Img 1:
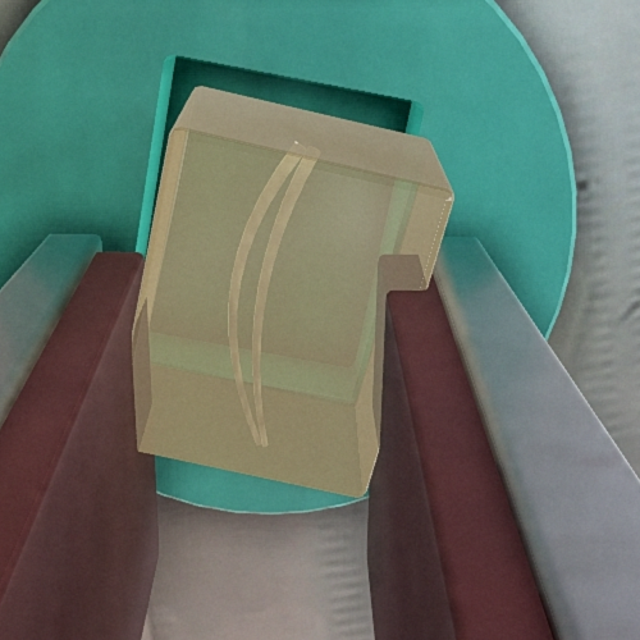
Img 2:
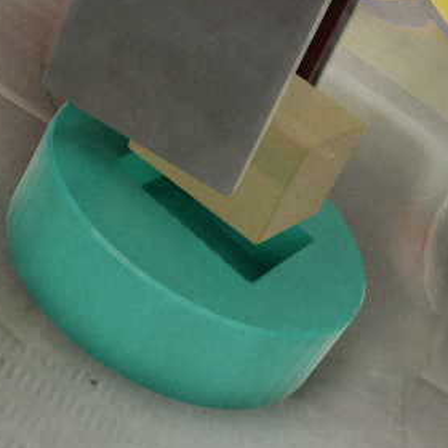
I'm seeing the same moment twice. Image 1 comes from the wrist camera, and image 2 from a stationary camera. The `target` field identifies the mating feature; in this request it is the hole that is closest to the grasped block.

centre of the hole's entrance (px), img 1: (266, 236)
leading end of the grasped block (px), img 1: (280, 254)
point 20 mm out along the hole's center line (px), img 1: (258, 306)
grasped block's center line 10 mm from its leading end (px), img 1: (276, 303)
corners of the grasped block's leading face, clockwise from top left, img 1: (194, 82), (432, 138), (356, 406), (140, 359)
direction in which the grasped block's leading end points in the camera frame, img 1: [0.03, -0.40, 0.91]
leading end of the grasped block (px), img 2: (225, 181)
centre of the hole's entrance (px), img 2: (217, 202)
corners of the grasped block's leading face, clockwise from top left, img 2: (125, 147), (197, 123), (318, 213), (255, 247)
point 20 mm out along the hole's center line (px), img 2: (297, 78)
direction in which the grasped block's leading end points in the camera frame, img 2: [-0.44, 0.73, 0.52]
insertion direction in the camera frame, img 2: [-0.52, 0.67, 0.53]
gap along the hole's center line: 3.6 mm
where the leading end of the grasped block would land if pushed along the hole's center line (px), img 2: (211, 202)
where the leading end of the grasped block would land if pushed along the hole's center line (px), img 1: (280, 243)
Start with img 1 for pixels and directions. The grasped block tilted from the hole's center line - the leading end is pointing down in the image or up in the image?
up
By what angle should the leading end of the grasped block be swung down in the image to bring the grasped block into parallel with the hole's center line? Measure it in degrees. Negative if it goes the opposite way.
+6
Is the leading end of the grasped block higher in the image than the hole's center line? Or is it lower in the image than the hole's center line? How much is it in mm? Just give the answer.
0.6 mm lower
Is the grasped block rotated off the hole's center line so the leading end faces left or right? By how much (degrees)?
1° right
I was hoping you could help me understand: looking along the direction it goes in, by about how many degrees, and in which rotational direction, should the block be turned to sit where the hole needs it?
2° counterclockwise
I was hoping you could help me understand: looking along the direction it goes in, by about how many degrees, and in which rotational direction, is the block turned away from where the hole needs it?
2° clockwise
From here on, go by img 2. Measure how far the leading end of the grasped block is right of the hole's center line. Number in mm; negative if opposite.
-0.7
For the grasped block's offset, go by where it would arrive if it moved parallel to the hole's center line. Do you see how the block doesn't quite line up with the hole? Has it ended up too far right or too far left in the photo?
It's ended up too far left.
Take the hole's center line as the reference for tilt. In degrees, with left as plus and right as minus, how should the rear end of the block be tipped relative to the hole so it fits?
-6°
